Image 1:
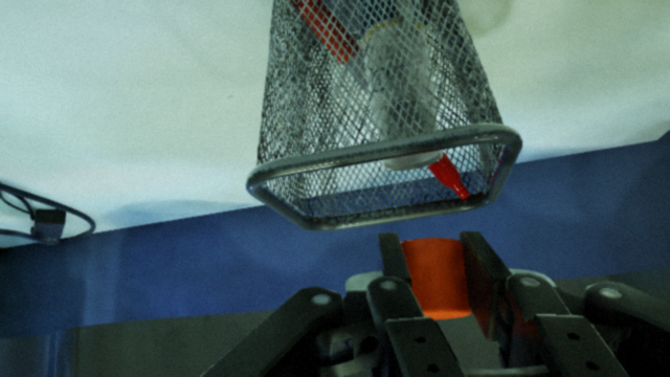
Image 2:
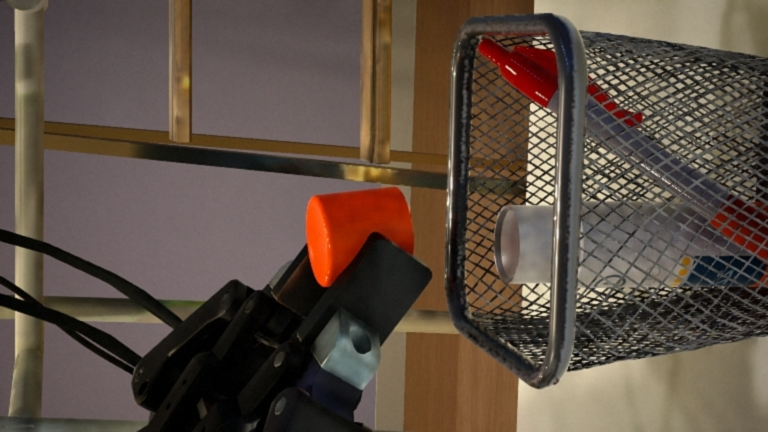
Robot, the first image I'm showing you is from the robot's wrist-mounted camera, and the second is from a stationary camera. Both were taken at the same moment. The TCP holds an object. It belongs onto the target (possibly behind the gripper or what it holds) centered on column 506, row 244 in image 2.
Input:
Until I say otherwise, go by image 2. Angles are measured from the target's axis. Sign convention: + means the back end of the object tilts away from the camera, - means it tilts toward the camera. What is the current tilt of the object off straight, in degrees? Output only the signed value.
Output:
-2
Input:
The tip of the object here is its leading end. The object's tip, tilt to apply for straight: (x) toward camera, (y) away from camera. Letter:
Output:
x
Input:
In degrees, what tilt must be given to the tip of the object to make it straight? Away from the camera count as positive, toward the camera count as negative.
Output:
-2°
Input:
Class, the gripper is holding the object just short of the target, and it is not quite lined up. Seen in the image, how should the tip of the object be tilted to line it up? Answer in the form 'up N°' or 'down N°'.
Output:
down 6°
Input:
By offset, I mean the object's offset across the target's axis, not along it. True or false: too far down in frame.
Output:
False
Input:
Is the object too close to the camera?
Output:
Yes.
